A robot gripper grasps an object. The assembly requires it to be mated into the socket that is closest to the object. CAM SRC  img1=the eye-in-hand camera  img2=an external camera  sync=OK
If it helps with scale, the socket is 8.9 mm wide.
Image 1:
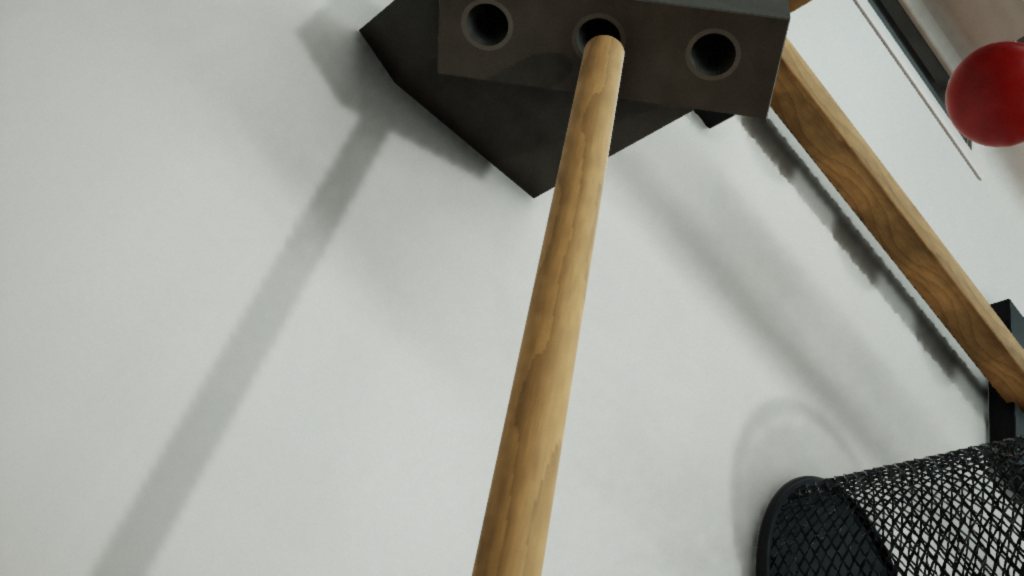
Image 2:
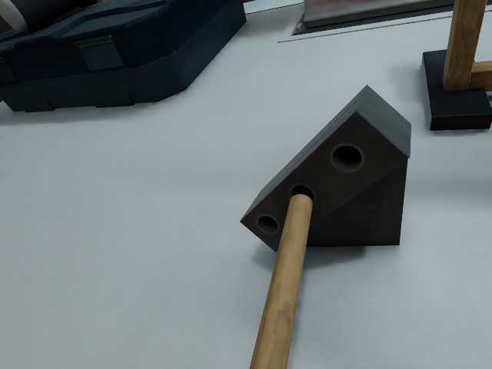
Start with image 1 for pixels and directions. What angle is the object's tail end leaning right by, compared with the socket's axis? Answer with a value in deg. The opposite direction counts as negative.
+3
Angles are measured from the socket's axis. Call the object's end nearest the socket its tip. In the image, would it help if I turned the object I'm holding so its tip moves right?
Yes
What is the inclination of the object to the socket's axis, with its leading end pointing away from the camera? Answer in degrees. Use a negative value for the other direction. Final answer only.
-9
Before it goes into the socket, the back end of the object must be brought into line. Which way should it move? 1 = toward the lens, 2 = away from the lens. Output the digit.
1
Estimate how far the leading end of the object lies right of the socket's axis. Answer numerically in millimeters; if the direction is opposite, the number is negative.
+1.7
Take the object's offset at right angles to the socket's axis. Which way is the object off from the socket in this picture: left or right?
right
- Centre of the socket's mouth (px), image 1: (598,39)
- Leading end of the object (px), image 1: (604,49)
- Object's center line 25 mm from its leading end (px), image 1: (591,122)
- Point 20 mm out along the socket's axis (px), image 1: (586,78)
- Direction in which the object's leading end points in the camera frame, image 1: [0.16, -0.69, 0.71]
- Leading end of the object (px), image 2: (301,200)
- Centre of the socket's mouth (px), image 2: (302,195)
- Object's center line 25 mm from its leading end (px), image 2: (290,255)
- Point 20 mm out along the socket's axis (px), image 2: (285,229)
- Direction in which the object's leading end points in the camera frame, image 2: [0.26, -0.61, 0.74]
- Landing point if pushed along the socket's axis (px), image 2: (305,193)
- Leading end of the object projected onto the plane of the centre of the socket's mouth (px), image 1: (607,41)
